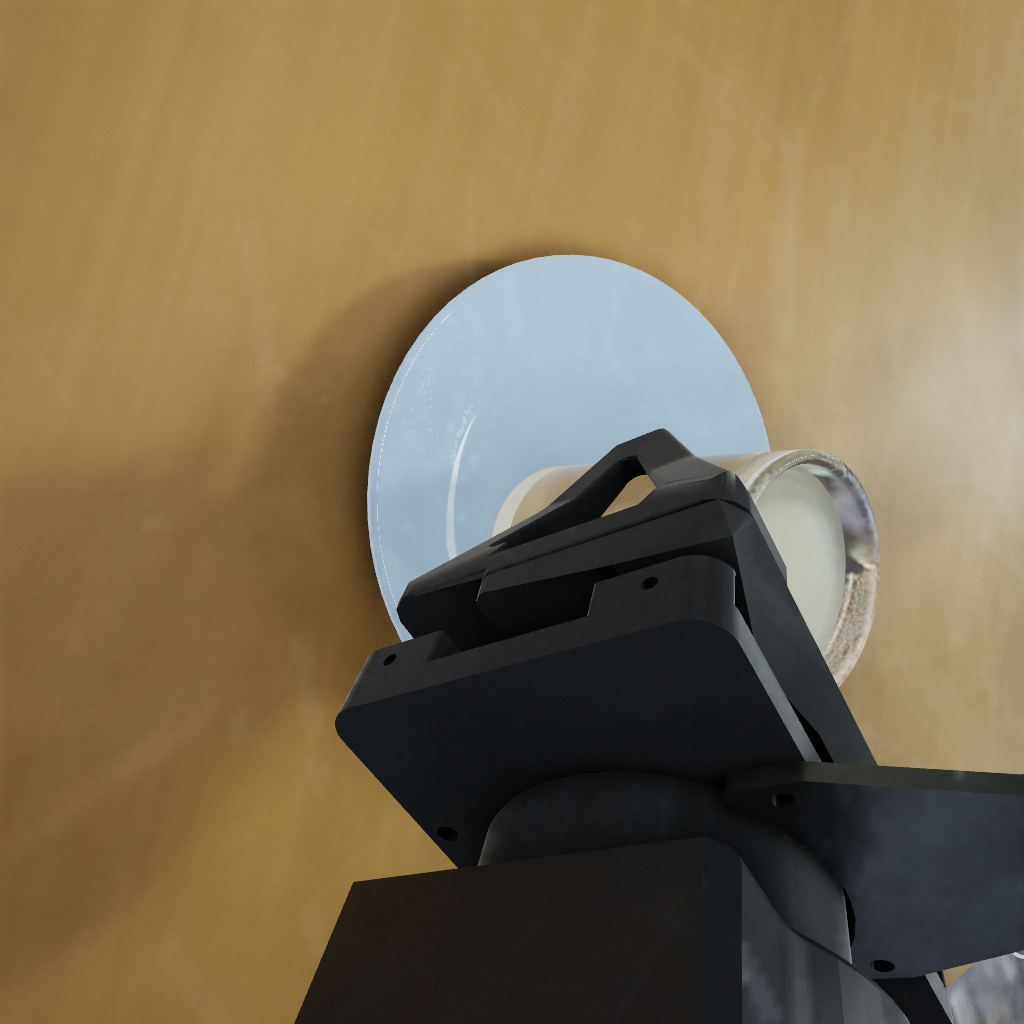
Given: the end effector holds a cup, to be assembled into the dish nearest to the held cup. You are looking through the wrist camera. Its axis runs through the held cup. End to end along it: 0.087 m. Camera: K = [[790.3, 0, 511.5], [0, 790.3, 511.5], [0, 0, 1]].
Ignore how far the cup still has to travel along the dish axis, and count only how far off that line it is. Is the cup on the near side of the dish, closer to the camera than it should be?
Yes
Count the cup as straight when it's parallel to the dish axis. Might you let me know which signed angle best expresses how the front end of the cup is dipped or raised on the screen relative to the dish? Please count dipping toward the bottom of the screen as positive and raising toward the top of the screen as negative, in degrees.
-4°
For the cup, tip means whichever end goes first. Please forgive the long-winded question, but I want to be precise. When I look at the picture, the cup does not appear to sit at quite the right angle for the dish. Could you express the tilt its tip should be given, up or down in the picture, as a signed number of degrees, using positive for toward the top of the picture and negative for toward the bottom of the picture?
-4°
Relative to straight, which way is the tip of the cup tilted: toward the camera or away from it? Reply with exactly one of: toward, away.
toward
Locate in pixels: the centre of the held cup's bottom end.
(553, 546)
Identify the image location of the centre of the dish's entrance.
(606, 503)
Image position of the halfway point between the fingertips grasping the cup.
(688, 525)
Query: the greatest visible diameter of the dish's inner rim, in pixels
482 px
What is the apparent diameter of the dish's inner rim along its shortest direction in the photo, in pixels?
387 px
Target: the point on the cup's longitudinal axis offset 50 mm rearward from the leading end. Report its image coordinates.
(680, 563)
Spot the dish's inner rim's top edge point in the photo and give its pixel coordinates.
(601, 264)
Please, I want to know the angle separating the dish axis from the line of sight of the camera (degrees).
38°
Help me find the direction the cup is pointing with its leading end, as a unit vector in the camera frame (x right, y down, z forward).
[-0.59, -0.05, 0.81]
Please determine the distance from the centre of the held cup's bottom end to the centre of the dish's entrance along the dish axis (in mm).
2.5 mm
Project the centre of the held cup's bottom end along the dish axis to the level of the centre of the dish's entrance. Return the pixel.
(548, 546)
